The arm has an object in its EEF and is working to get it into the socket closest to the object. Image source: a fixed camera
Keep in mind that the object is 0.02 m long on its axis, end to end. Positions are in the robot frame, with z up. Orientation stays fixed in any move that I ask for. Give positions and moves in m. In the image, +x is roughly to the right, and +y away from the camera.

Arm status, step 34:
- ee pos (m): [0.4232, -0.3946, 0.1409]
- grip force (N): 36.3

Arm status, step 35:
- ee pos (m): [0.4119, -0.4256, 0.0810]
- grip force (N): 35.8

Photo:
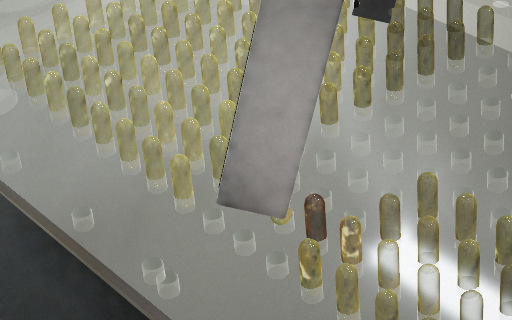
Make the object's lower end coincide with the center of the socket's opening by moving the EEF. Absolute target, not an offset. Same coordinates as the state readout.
[0.4097, -0.4246, 0.0681]
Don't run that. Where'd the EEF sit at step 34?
[0.4232, -0.3946, 0.1409]
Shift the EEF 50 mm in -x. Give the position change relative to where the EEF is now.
[-0.0500, 0.0000, 0.0000]
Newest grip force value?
35.8 N
